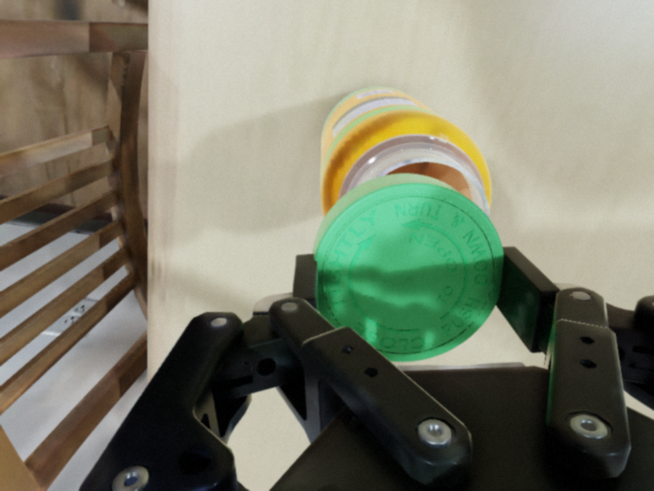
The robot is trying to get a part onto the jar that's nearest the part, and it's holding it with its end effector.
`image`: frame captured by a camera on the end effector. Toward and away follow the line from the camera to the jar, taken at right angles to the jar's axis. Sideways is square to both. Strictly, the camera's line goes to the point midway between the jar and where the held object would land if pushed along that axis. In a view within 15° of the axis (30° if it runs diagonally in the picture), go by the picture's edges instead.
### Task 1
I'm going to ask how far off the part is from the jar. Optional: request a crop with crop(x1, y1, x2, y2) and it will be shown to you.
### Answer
crop(250, 80, 550, 380)
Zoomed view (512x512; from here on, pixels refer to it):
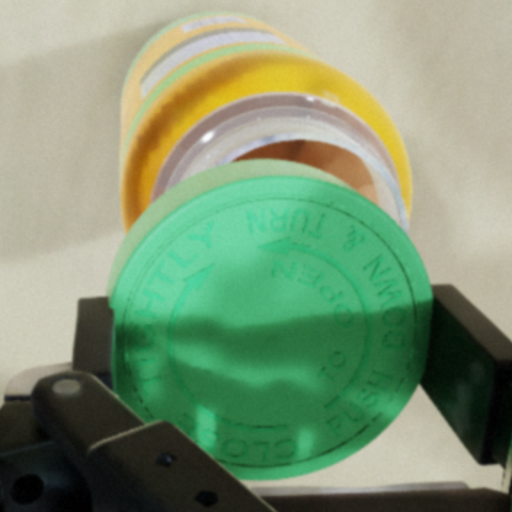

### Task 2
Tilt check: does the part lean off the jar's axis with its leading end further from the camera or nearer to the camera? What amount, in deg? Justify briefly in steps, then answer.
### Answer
Leading end at (254,308)
10 mm back along its center line: (262,324)
If it were straight, that would be at (261,329)
The difference has a component of 3.8 px nearer to the camera
At about 3.93 px/mm, that's 3.8 / 3.93 = 1.0 mm
Its tail end leans asin(1.0 / 10) = 6° that way, so its leading end points further from the camera
Answer: 6 deg further

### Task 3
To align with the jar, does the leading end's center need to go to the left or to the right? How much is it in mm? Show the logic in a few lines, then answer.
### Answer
Leading end at (254,308), jar at (290,249)
Gap along the axis ≈ 25.4 mm
Pushed straight on, it lands at (240,264)
Its miss has a component of 51.7 px to the left
Scale that way ≈ 3.86 px/mm
Offset = 51.7 / 3.86 = 13.4 mm
Answer: 13.4 mm right
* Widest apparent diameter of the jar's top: 239 px
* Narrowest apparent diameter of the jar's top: 213 px
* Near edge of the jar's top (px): (248,143)
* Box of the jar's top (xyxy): [173, 133, 409, 350]
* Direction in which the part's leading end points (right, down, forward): [-0.02, -0.32, 0.95]
